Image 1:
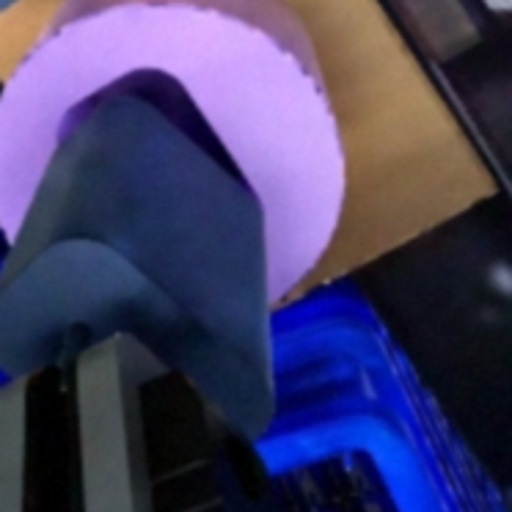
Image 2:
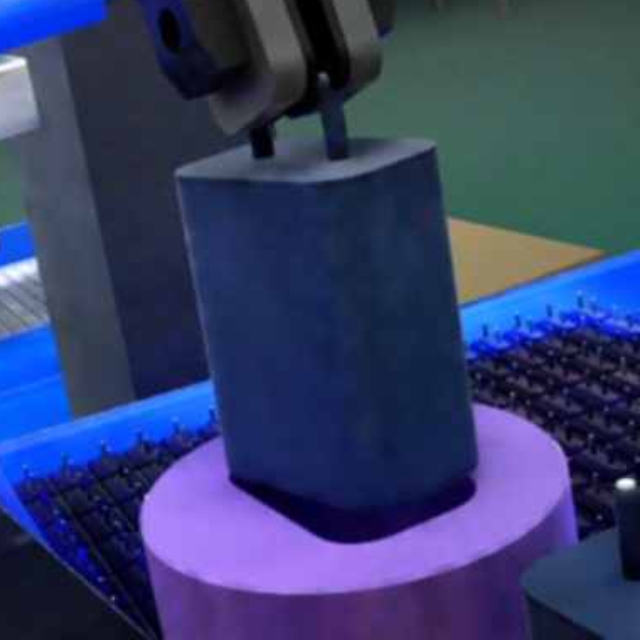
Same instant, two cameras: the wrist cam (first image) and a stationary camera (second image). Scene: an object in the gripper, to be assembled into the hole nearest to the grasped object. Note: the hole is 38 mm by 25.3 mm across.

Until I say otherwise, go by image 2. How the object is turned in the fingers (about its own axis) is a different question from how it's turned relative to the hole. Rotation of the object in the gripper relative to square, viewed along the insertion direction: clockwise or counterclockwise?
Counterclockwise
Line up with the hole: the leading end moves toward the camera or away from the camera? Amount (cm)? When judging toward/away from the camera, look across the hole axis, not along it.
0.3 cm toward
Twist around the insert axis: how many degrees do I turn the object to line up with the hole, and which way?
14°, clockwise
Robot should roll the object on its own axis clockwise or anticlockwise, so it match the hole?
clockwise
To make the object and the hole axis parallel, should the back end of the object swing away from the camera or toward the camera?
toward
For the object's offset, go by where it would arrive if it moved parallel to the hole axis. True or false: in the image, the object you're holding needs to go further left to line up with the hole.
True
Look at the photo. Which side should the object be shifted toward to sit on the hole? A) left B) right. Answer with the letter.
A
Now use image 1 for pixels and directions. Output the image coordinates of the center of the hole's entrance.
(160,177)
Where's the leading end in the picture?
(156,192)
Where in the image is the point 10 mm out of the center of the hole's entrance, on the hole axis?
(155,202)
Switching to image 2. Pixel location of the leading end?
(350,467)
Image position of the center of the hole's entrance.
(346,480)
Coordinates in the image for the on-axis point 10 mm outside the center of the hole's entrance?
(335,418)
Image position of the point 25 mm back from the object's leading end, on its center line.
(324,308)
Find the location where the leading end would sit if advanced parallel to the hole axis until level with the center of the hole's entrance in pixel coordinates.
(350,472)
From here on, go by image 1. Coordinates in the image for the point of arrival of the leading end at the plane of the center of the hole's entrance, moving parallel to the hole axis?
(156,190)
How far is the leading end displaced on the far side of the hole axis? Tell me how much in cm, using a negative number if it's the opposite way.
0.3
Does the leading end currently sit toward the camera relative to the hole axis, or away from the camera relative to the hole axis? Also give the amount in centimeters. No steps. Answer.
0.3 cm away
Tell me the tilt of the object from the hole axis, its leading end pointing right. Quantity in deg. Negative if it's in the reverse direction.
0
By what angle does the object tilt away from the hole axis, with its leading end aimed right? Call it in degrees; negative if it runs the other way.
0
